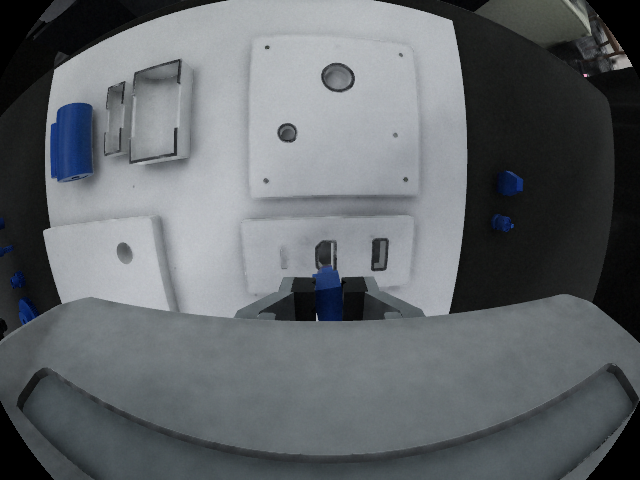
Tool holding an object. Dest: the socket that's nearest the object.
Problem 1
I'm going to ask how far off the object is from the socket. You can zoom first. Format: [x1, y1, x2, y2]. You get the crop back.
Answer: [250, 230, 350, 330]
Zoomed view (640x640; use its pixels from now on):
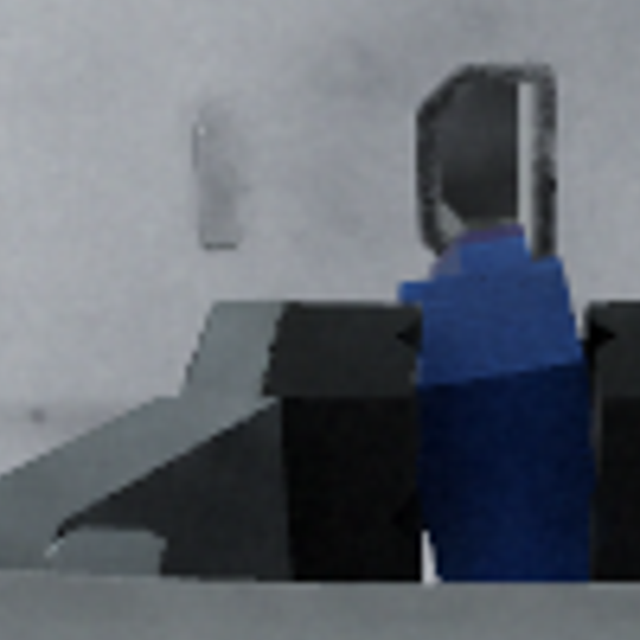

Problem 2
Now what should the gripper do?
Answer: Swing the object's tail end 2.2° right, pivoting on its leading end. Shift the object 4.0 mm right and 1.1 mm towards the camera. Then slide it straight in.
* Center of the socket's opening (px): (486, 172)
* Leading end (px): (489, 327)
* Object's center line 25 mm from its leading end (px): (520, 486)
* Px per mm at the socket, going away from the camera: 9.2
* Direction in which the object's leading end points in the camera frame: [-0.06, -0.29, 0.96]
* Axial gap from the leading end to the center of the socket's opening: 33.6 mm
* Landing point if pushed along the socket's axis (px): (452, 194)
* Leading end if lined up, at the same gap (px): (532, 301)
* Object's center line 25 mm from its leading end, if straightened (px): (531, 475)
